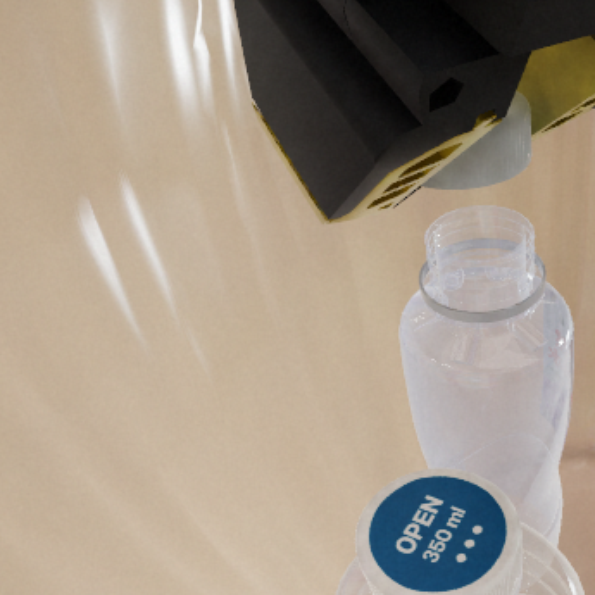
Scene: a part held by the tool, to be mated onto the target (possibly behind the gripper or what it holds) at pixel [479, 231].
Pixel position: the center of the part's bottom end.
(461, 157)

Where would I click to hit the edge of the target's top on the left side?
(423, 235)

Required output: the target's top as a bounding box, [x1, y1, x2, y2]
[424, 204, 534, 263]

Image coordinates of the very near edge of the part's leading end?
(463, 189)

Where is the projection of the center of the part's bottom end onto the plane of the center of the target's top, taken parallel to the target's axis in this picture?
(467, 223)

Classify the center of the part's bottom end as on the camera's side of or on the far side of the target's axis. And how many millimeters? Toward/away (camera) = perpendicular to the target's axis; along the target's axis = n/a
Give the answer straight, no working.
far side, 4.5 mm

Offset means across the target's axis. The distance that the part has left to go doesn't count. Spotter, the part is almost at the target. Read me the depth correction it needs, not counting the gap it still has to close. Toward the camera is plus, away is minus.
+4.5 mm

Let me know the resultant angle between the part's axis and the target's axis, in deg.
1°
